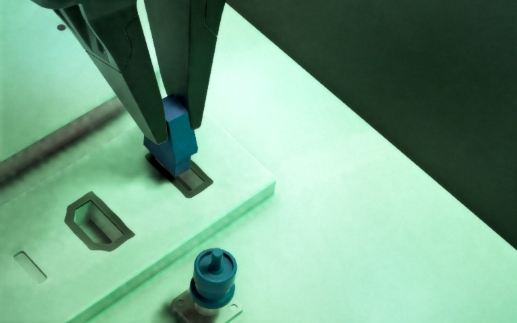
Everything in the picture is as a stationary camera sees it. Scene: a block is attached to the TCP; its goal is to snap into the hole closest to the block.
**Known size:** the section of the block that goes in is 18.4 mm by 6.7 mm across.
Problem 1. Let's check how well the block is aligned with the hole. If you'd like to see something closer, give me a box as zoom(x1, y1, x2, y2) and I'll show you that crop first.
zoom(120, 100, 260, 240)
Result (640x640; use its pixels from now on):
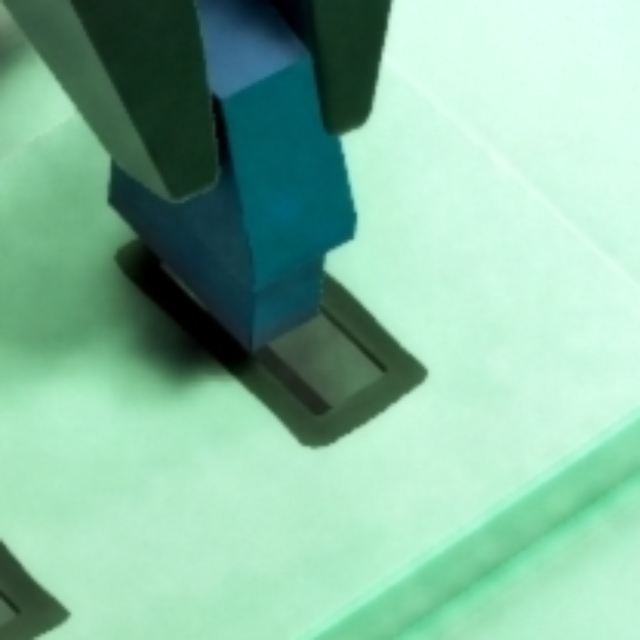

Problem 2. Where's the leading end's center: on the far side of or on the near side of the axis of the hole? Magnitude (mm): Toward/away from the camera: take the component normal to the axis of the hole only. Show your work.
Leading end at [212, 259], hole at [271, 315]
Gap along the axis ≈ 3.1 mm
Pushed straight in, it lands at [211, 283]
Its miss has a component of 26.7 px to the far side
Scale that way ≈ 10.22 px/mm
Offset = 26.7 / 10.22 = 2.6 mm
Final answer: far side, 2.6 mm

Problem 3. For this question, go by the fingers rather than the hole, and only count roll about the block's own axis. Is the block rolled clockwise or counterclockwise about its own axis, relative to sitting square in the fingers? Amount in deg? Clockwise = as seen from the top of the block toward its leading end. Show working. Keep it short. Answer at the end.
Across its leading end, its midline runs from [177, 278] to [247, 240]
Square in the fingers, that would run from [175, 274] to [250, 243]
So it's rolled about 6° counterclockwise
Final answer: counterclockwise, 6°

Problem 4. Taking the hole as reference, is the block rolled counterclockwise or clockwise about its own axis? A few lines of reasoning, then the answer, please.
Across its leading end, its midline runs from [177, 278] to [247, 240]
Matched to the hole, that would run from [179, 279] to [245, 238]
So it's rolled about 3° clockwise
Final answer: clockwise

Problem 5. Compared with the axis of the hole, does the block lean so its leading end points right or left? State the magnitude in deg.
0°

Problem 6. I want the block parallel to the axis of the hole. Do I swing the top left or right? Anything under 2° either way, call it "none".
none

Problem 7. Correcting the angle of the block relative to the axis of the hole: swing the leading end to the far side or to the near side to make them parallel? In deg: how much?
far side, 1°

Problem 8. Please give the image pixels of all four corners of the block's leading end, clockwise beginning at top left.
[106, 202], [176, 165], [319, 316], [250, 355]

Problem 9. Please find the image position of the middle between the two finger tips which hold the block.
[248, 142]

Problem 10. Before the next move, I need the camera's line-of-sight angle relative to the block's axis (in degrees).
40°

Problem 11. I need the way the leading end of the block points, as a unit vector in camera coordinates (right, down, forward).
[-0.11, 0.64, 0.76]

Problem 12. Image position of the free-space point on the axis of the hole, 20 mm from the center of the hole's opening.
[285, 148]

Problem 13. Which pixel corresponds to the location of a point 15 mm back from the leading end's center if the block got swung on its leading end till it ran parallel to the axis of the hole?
[221, 133]

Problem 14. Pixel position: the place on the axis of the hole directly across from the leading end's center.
[273, 290]
